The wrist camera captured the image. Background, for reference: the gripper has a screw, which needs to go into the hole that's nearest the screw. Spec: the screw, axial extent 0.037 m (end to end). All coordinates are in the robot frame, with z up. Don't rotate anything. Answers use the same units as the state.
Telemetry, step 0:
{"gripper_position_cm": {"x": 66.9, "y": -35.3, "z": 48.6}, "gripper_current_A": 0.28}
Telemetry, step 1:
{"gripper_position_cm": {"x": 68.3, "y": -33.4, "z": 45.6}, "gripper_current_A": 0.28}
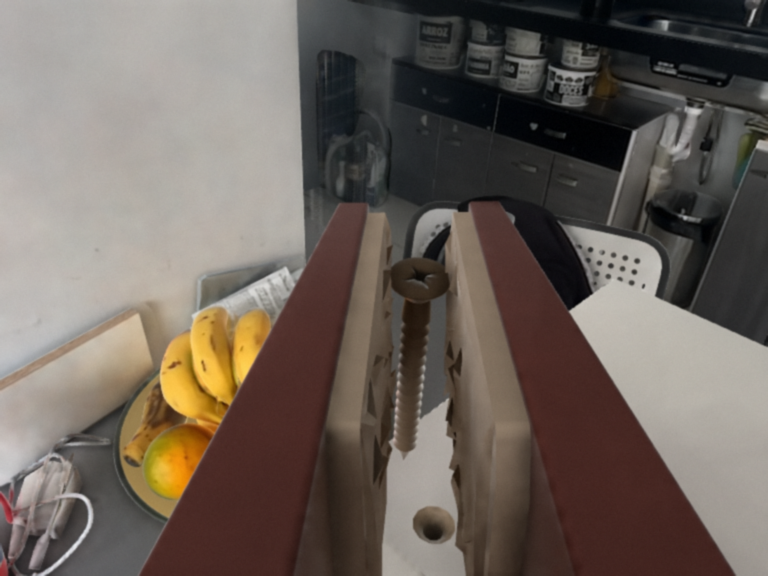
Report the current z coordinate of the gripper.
45.6
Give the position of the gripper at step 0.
{"x": 66.9, "y": -35.3, "z": 48.6}
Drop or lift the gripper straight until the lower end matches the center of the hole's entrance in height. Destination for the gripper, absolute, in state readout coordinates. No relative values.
{"x": 68.3, "y": -33.4, "z": 43.4}
